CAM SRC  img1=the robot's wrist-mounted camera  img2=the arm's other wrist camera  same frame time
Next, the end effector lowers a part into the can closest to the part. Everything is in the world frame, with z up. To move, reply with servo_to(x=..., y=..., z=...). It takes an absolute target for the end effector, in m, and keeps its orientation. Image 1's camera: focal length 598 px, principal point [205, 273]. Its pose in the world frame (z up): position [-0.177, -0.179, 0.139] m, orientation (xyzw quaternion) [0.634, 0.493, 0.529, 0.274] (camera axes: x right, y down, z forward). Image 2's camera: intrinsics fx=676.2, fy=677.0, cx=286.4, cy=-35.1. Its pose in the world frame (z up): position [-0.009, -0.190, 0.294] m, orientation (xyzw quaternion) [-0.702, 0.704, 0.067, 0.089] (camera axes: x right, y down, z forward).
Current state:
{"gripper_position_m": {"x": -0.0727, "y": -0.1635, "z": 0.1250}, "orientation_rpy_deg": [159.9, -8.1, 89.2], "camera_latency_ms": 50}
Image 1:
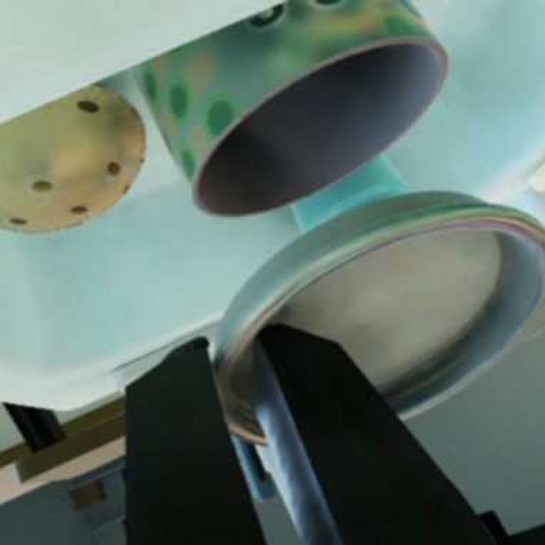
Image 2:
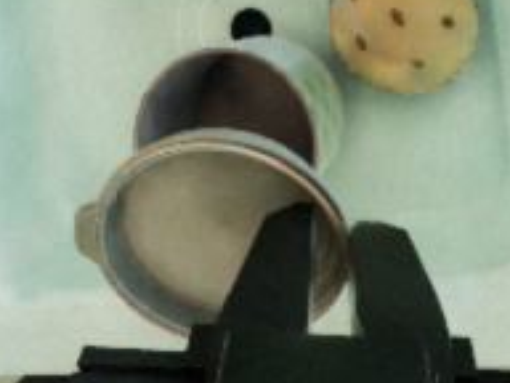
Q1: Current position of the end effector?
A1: {"x": -0.0727, "y": -0.1635, "z": 0.1250}

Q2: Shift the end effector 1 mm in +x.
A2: servo_to(x=-0.0717, y=-0.1635, z=0.1250)

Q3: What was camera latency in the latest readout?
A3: 50 ms

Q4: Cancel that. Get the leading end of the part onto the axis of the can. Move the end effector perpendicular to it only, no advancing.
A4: servo_to(x=-0.0625, y=-0.1493, z=0.1250)
